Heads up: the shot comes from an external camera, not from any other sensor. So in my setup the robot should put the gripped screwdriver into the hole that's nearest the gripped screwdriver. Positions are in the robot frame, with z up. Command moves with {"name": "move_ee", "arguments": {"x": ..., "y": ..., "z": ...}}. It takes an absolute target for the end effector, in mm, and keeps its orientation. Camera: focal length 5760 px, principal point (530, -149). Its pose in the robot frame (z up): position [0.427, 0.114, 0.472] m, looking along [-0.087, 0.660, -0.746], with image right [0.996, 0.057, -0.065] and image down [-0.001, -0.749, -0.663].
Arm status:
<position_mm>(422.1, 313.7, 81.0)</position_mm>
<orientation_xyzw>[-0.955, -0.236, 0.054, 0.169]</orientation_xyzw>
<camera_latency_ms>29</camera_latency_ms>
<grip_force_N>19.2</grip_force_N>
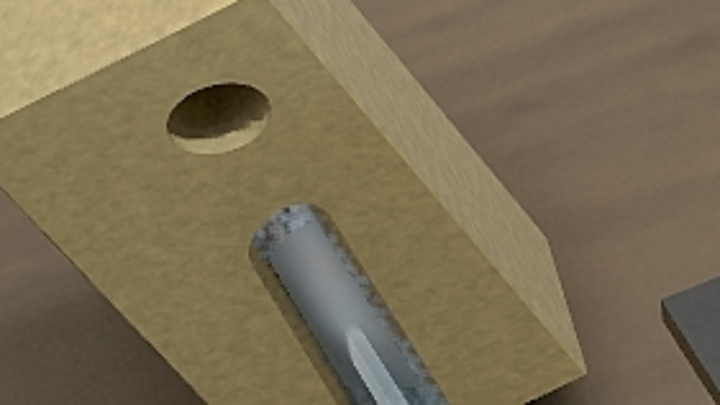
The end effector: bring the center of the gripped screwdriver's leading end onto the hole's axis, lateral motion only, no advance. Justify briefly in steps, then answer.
Now at (422.1, 313.7, 81.0)
Move by (-3.2, -1.0, -1.9)
x: 422.1 - 3.2 = 418.9
y: 313.7 - 1.0 = 312.7
z: 81.0 - 1.9 = 79.1
Answer: {"name": "move_ee", "arguments": {"x": 418.9, "y": 312.7, "z": 79.1}}
